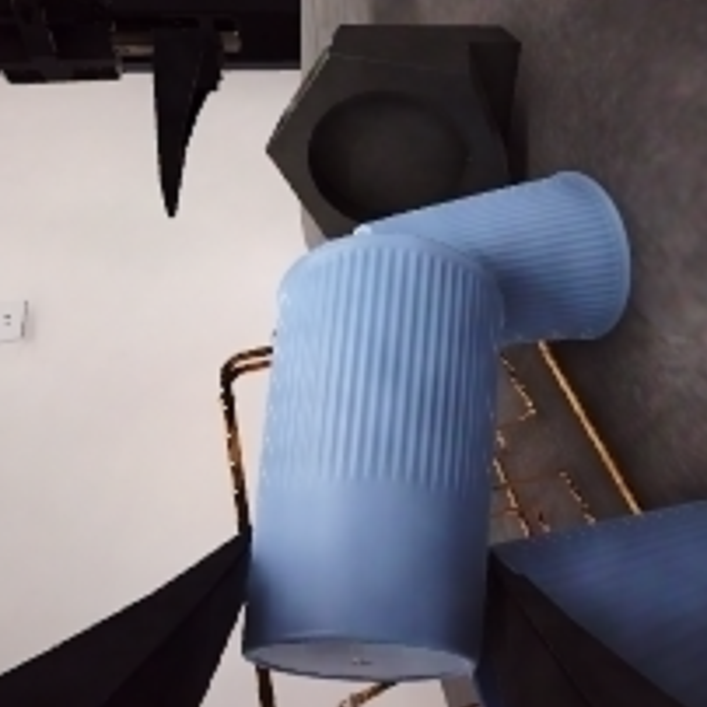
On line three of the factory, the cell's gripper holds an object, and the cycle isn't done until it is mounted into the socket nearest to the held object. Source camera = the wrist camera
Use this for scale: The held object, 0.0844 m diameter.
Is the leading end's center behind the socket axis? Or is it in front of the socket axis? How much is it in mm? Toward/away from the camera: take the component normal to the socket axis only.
7.8 mm in front
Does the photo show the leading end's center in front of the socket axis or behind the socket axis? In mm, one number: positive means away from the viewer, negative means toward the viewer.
-7.8
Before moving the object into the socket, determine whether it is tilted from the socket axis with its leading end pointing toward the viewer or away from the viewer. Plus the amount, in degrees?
2 deg toward
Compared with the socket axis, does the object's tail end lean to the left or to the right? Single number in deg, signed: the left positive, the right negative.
-1
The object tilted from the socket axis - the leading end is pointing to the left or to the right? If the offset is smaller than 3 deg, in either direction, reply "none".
none
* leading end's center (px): (391, 314)
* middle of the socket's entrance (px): (388, 167)
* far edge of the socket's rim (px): (381, 229)
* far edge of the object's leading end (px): (381, 376)
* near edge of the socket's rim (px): (397, 91)
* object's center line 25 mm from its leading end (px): (386, 370)
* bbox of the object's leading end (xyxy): [277, 230, 504, 376]
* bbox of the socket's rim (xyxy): [307, 90, 469, 229]
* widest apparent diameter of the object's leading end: 228 px
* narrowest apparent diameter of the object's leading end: 146 px
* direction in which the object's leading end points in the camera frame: [0.02, -0.71, 0.70]
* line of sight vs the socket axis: 33 deg
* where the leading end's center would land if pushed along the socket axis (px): (408, 157)
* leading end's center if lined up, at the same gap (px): (365, 324)
